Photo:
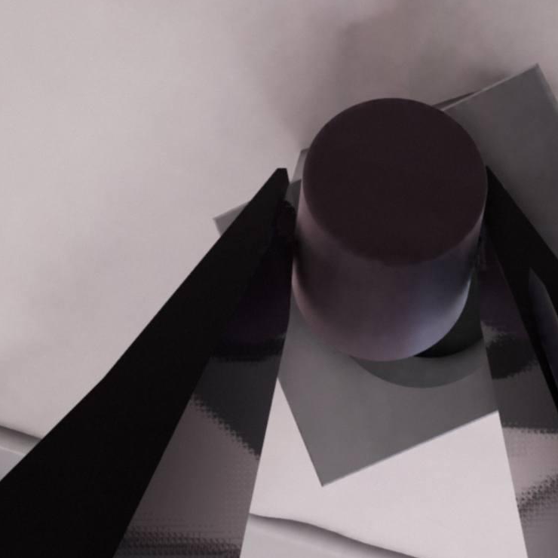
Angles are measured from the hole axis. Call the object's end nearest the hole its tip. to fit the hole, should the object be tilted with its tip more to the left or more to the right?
right
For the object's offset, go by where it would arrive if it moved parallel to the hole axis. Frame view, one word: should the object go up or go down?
down
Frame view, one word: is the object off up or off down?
up
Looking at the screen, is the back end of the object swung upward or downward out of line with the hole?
upward
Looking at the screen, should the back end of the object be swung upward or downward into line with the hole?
downward
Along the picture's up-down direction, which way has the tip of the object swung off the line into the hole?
Downward
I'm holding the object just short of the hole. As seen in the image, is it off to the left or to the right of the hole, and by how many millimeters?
To the left, 5.2 mm
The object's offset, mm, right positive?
-5.2 mm
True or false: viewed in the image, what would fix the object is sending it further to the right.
True
